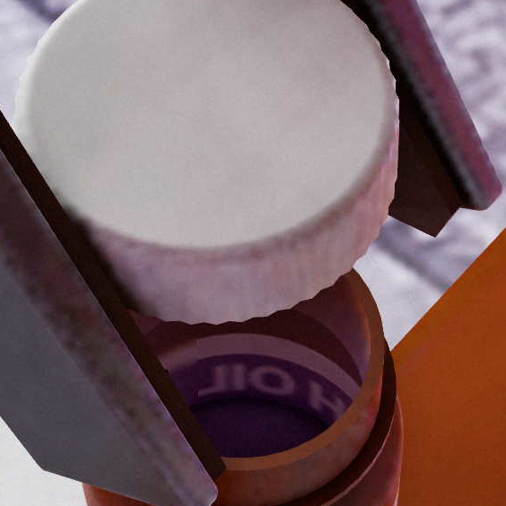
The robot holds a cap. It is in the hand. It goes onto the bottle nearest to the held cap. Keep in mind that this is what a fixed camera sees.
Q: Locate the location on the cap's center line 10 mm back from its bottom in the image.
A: (206, 105)
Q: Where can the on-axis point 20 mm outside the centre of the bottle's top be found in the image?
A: (239, 243)
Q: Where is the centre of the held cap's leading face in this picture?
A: (209, 166)
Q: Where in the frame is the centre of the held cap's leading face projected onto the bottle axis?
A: (239, 186)
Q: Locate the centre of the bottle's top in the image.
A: (240, 342)
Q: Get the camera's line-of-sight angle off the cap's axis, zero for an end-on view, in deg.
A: 35.7°
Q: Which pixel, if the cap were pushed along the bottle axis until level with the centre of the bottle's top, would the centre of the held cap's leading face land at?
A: (213, 323)
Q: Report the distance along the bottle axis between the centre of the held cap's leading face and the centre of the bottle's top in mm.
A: 30.5 mm
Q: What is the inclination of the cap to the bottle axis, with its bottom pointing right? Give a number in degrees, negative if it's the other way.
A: 1.2
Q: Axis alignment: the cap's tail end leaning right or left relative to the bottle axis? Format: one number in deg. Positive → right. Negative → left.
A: -1.2
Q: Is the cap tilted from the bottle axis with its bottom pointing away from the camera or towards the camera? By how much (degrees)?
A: towards, 2.0°
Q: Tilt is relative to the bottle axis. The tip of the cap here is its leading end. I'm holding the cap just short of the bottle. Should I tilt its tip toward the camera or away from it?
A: Away from the camera.
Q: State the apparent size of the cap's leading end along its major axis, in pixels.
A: 376 px
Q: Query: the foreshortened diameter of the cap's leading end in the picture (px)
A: 304 px
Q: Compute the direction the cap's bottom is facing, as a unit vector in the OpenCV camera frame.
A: [0.00, 0.54, 0.84]
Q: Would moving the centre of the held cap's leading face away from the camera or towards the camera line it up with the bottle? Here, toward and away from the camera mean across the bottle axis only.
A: towards
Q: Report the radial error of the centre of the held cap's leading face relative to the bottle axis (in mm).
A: 3.7 mm
